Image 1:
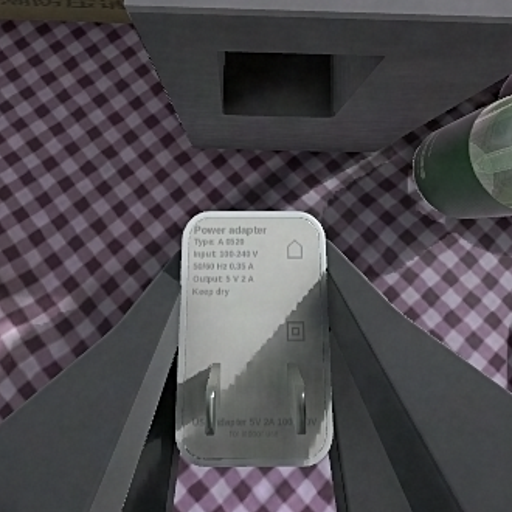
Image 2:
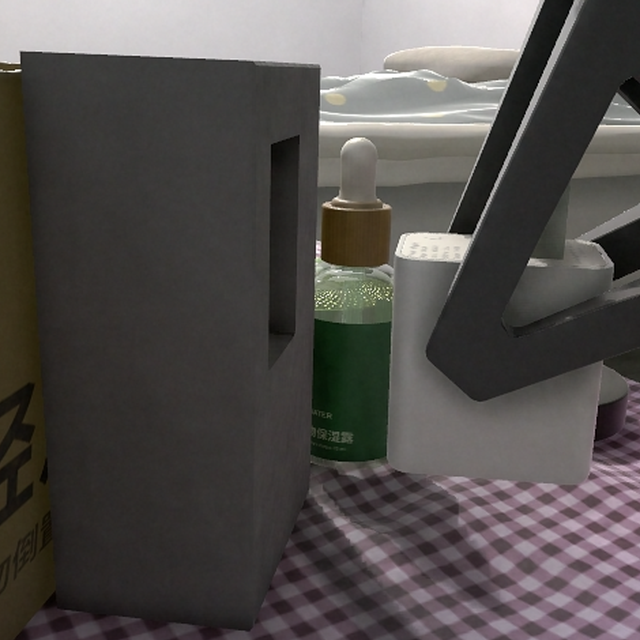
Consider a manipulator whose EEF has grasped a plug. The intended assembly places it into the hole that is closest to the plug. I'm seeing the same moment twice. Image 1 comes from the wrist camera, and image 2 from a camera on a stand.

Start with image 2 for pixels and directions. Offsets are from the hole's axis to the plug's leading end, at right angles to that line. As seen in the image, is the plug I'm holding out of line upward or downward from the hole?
downward

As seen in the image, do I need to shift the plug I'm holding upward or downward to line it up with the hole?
upward

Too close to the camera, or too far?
Too close.

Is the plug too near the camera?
Yes
